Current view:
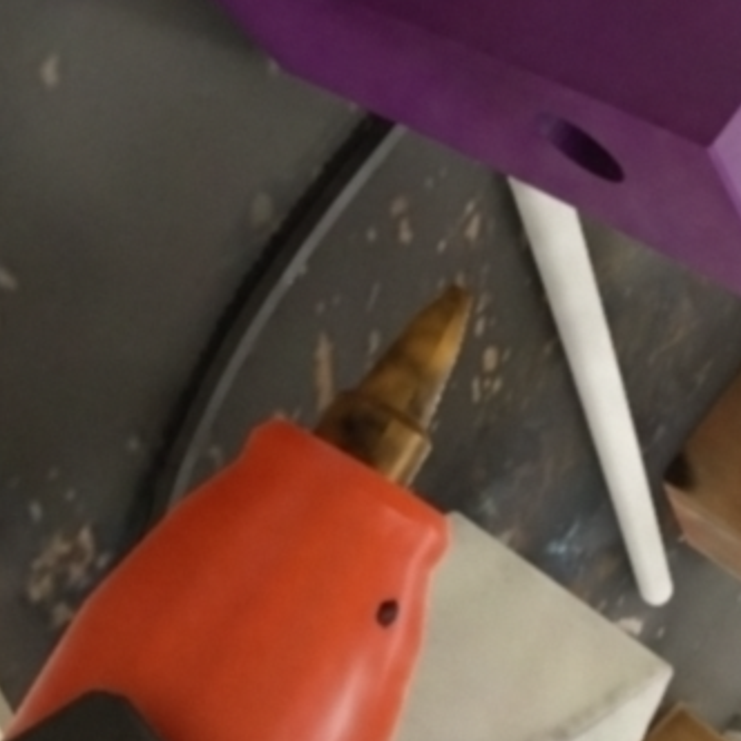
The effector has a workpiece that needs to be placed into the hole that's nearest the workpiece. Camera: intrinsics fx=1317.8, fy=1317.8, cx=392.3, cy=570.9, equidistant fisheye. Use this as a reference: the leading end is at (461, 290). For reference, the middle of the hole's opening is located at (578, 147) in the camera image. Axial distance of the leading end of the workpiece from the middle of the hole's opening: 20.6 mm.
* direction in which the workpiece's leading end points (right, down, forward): [0.51, -0.86, -0.01]
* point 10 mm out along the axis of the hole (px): (521, 222)
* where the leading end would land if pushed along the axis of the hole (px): (589, 122)
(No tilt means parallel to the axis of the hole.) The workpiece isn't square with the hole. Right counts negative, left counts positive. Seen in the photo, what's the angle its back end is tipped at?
-5.7°
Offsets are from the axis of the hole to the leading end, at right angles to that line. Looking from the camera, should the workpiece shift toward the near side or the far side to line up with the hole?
Far side
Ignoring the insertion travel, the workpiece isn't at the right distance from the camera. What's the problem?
It's too close to the camera.
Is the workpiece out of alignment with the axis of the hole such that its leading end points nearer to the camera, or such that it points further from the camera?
further
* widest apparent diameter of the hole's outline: 112 px
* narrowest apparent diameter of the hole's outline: 31 px
